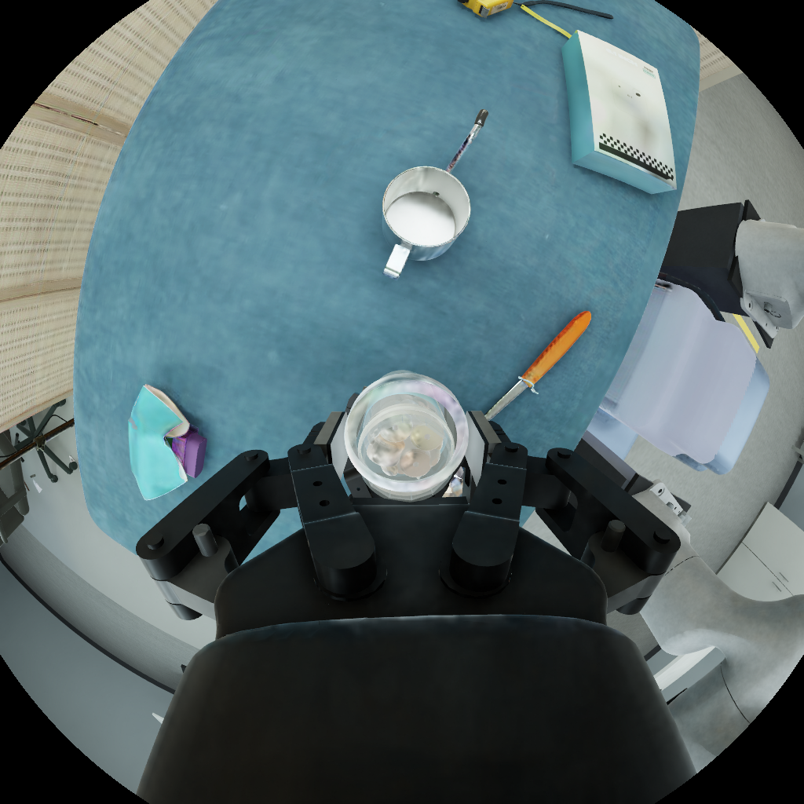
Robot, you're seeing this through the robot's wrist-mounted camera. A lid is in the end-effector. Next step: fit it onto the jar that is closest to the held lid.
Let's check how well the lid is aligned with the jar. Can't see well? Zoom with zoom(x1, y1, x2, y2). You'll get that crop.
zoom(270, 300, 550, 580)
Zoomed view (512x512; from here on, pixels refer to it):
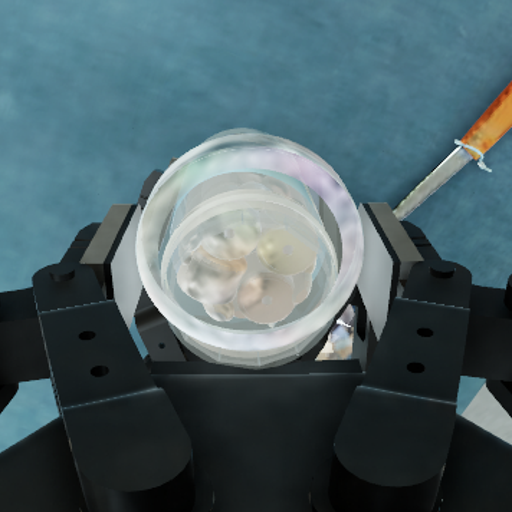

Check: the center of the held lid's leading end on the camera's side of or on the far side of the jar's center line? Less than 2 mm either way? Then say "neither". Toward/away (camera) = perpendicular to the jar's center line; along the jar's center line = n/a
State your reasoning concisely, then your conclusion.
Leading end at [249, 239], jar at [253, 298]
Gap along the axis ≈ 11.7 mm
Pushed straight on, it lands at [248, 221]
Its miss has a component of 77.0 px towards the camera
Scale that way ≈ 3.17 px/mm
Offset = 77.0 / 3.17 = 24.3 mm
=> Camera's side

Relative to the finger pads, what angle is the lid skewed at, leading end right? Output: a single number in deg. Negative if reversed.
-1

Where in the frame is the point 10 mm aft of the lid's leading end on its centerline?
[250, 255]

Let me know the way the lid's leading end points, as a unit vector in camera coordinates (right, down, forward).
[-0.01, -0.32, 0.95]

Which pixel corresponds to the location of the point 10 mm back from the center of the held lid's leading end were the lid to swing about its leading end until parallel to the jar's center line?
[251, 256]
